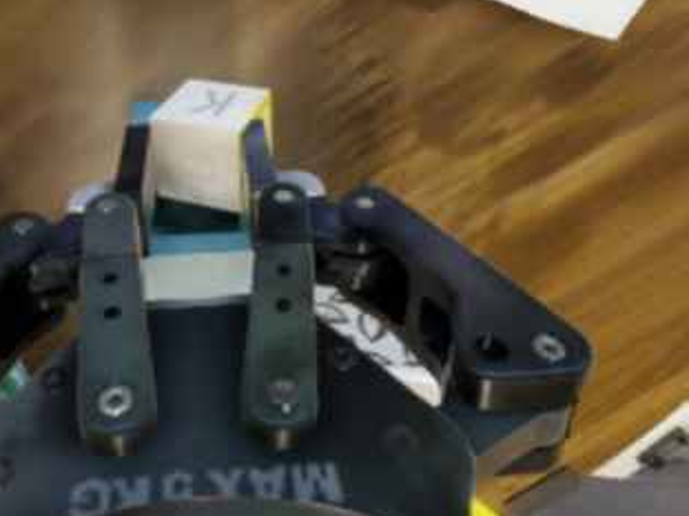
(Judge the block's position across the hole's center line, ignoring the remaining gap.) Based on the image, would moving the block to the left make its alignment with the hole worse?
No
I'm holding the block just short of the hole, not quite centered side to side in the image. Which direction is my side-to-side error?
Rightward.
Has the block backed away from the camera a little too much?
Yes
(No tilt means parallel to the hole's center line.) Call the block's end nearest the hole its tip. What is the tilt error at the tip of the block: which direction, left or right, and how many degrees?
Right, 4.5°
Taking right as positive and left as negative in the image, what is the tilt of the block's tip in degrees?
4.5°
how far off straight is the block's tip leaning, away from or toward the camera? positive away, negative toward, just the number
+3.5°
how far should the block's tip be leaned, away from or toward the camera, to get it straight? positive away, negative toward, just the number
-3.5°
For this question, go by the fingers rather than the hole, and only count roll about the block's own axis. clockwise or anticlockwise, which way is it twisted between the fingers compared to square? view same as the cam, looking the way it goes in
clockwise
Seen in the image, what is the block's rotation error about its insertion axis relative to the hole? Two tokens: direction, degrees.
clockwise 29.4
